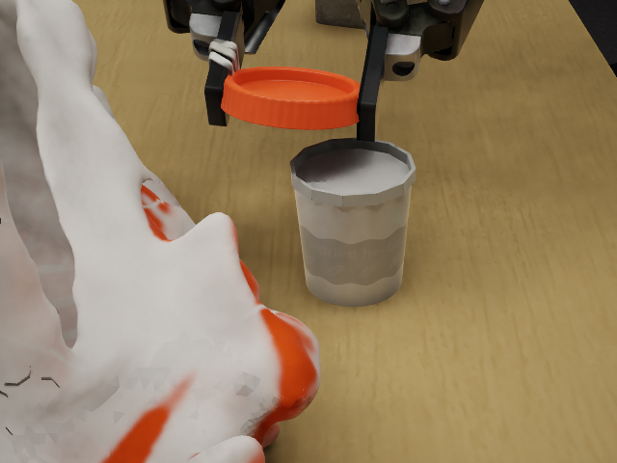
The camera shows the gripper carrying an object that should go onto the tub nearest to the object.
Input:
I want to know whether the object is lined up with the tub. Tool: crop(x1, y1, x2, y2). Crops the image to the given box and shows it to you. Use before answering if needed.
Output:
crop(120, 0, 500, 380)
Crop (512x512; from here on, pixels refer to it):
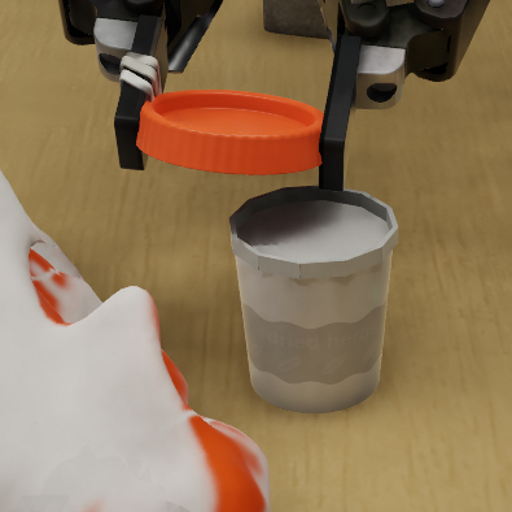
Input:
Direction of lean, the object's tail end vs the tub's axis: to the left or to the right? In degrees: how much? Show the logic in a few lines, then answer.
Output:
Leading end at (231, 148)
10 mm back along its center line: (234, 111)
If it were straight, that would be at (230, 113)
The difference has a component of 4.1 px to the right
At about 3.77 px/mm, that's 4.1 / 3.77 = 1.1 mm
Its tail end leans asin(1.1 / 10) = 6° that way, so its leading end points to the left
So: Right, 6°
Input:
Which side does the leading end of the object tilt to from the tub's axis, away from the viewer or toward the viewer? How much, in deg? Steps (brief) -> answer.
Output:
Leading end at (231, 148)
10 mm back along its center line: (234, 111)
If it were straight, that would be at (230, 113)
The difference has a component of 2.7 px away from the viewer
At about 1.53 px/mm, that's 2.7 / 1.53 = 1.8 mm
Its tail end leans asin(1.8 / 10) = 10° that way, so its leading end points toward the viewer
So: Toward, 10°
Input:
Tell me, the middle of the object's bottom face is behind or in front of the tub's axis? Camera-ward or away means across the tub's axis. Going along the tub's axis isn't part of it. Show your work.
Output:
Leading end at (231, 148), tub at (312, 222)
Gap along the axis ≈ 17.4 mm
Pushed straight on, it lands at (234, 206)
Its miss has a component of 18.2 px away from the viewer
Scale that way ≈ 1.7 px/mm
Offset = 18.2 / 1.7 = 10.7 mm
So: Behind
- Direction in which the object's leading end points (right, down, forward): [-0.08, 0.93, 0.35]
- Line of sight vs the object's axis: 75°
